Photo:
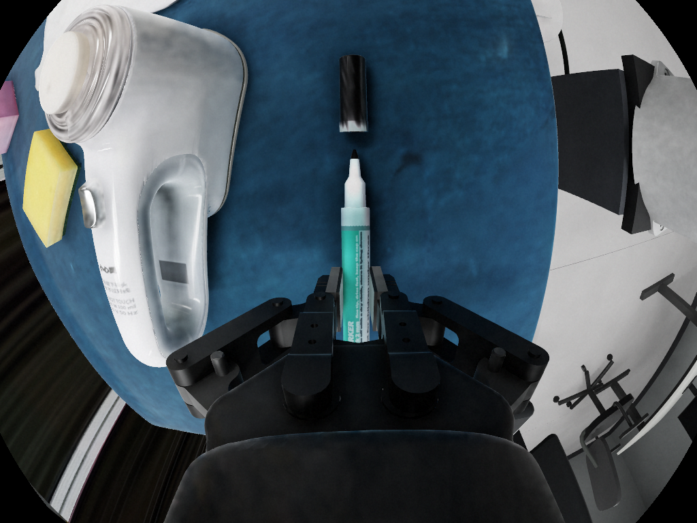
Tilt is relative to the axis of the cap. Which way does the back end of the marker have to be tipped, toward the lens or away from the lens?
Away from the lens
